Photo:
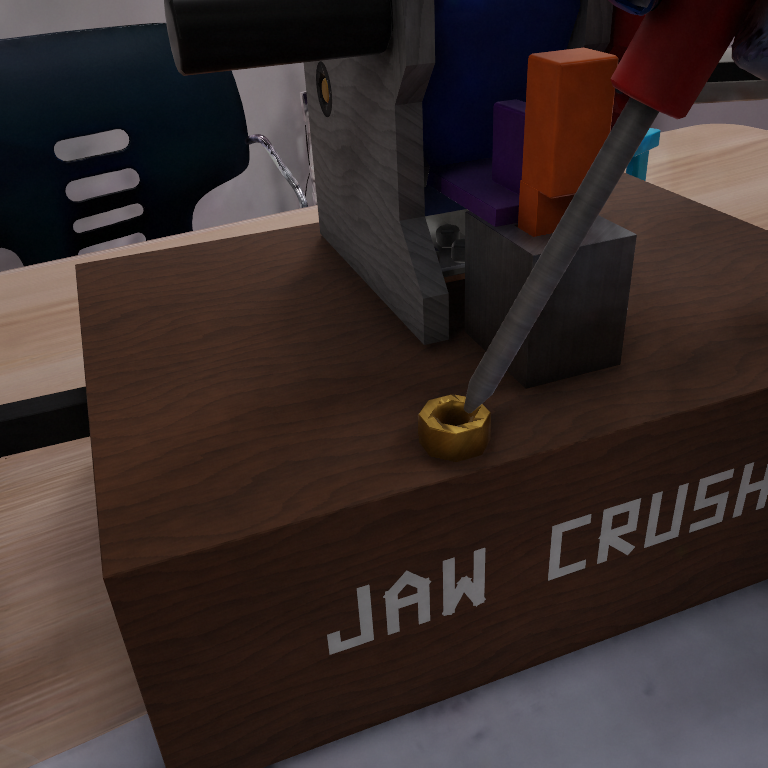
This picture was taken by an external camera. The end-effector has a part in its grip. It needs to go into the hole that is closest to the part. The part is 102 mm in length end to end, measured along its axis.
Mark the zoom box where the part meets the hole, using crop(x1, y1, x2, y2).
crop(390, 300, 560, 470)
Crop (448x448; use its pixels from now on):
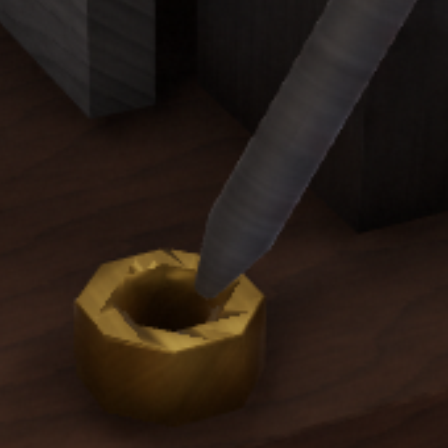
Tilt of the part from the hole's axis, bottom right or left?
Left
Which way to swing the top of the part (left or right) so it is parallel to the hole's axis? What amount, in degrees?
Left, 25.8°
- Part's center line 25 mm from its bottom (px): (339, 57)
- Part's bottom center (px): (203, 293)
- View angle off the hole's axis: 56.5°
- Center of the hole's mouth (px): (169, 297)
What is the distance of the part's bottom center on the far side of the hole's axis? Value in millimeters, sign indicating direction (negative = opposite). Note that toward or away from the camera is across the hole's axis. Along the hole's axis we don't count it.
-3.7
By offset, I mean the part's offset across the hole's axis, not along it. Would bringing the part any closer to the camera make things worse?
Yes
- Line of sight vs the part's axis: 62.3°
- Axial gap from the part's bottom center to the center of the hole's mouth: 2.9 mm
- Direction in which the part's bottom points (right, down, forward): [-0.39, 0.78, 0.48]
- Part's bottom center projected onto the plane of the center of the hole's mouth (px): (203, 320)
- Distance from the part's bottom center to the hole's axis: 4.8 mm
